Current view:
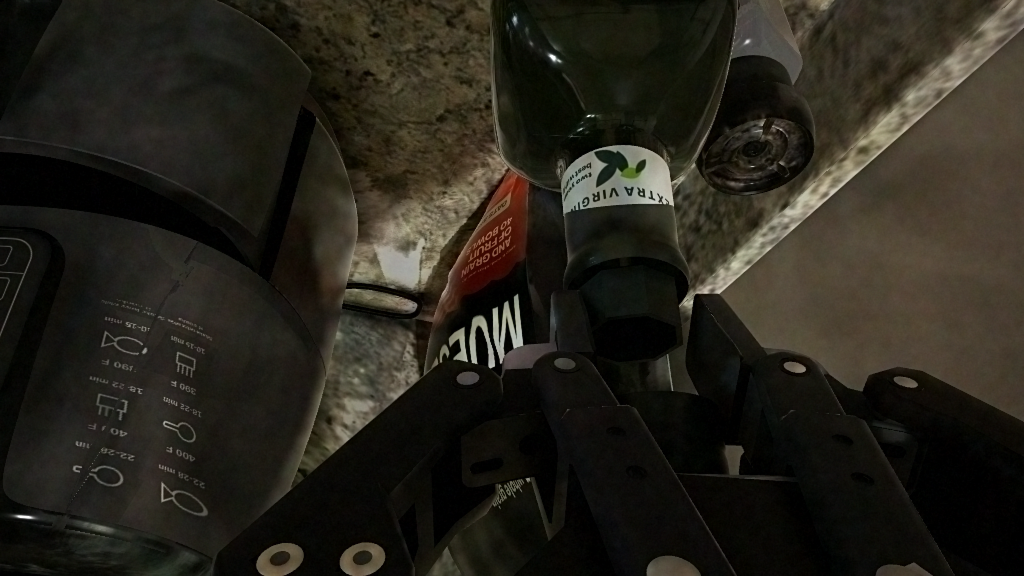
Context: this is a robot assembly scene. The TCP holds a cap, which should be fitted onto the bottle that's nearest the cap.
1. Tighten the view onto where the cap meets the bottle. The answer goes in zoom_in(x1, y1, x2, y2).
zoom_in(570, 290, 830, 550)
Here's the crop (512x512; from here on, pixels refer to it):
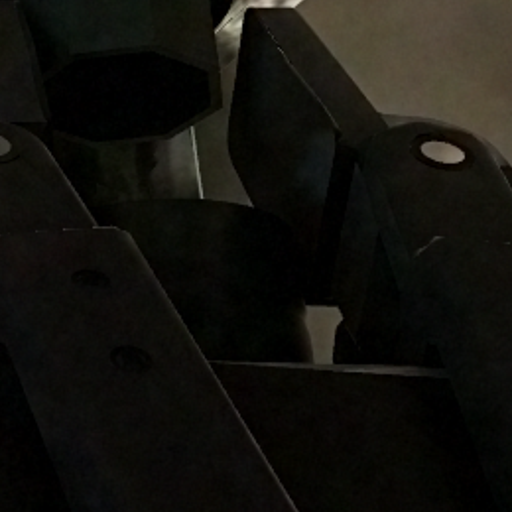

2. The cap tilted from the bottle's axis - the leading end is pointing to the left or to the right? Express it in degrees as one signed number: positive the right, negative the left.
+1

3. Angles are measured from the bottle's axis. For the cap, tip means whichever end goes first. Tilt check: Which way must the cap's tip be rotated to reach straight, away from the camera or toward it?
The tip must be rotated 4° away from the camera.

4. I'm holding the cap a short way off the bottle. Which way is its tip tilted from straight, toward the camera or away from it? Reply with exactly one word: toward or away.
toward
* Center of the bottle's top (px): (122, 99)
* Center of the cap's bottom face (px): (154, 247)
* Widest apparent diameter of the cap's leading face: 276 px
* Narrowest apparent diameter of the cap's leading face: 90 px
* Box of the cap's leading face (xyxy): [18, 197, 294, 288]
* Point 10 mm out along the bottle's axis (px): (130, 172)
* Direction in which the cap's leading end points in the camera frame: [0.01, -0.87, 0.50]
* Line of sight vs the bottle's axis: 61°
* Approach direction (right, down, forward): [0.01, -0.83, 0.56]
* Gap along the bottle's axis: 20 mm
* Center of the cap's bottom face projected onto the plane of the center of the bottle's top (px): (137, 98)
